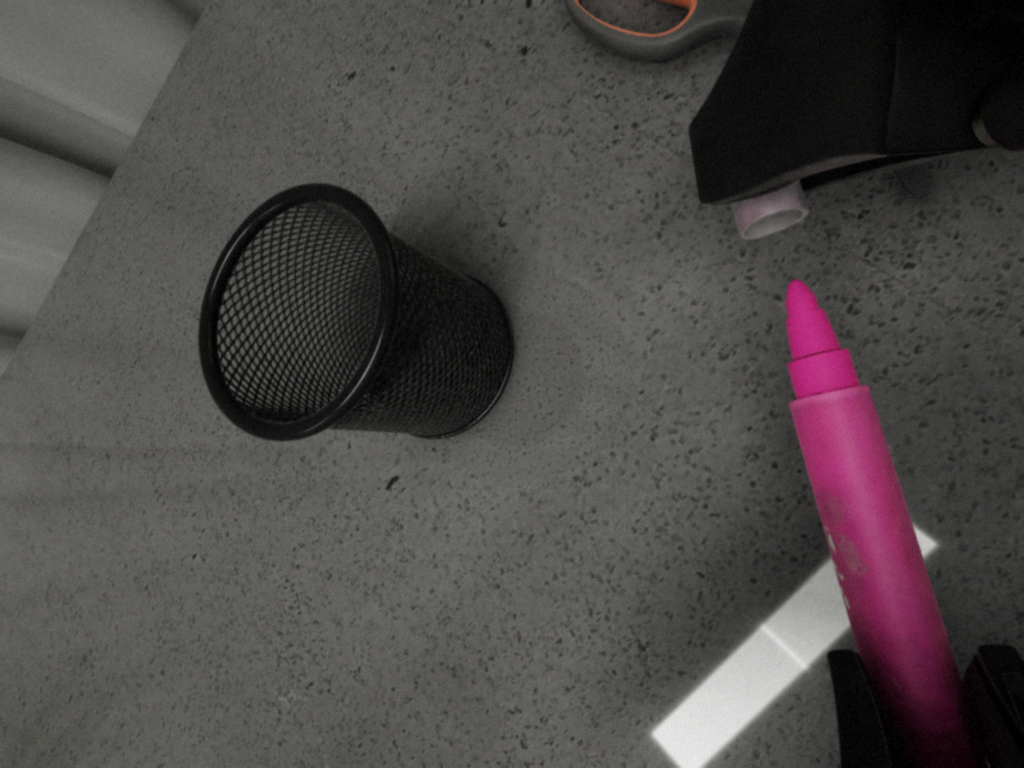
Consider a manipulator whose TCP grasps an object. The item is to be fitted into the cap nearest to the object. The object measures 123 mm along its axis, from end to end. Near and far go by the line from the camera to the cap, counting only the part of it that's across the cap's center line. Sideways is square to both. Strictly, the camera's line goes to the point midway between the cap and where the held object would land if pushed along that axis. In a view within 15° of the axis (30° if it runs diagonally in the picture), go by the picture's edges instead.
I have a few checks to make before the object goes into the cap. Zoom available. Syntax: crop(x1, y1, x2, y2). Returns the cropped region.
crop(640, 80, 970, 410)
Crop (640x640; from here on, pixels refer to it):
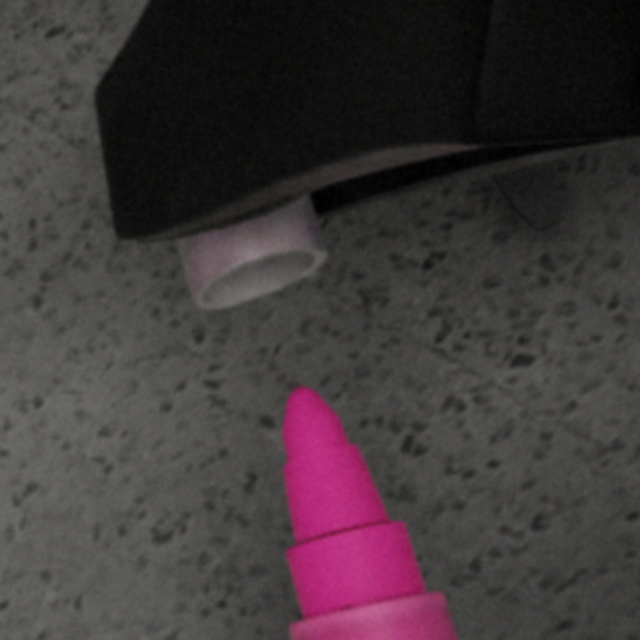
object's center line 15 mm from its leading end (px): (337, 518)
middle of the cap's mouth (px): (257, 279)
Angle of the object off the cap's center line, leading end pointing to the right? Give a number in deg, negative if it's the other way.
0
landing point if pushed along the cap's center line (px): (258, 254)
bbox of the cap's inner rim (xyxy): [202, 252, 313, 304]
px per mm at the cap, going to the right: 9.5
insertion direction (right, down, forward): [-0.20, -0.97, 0.17]
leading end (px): (298, 387)
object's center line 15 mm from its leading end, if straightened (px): (338, 517)
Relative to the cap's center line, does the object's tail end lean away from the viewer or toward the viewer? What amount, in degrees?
0°
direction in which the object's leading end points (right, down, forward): [-0.19, -0.97, 0.16]
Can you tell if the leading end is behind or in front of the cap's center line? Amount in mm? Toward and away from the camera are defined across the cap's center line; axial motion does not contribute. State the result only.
in front, 8.1 mm
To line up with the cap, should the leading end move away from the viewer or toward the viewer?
away
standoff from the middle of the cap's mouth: 16.1 mm
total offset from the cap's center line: 8.1 mm
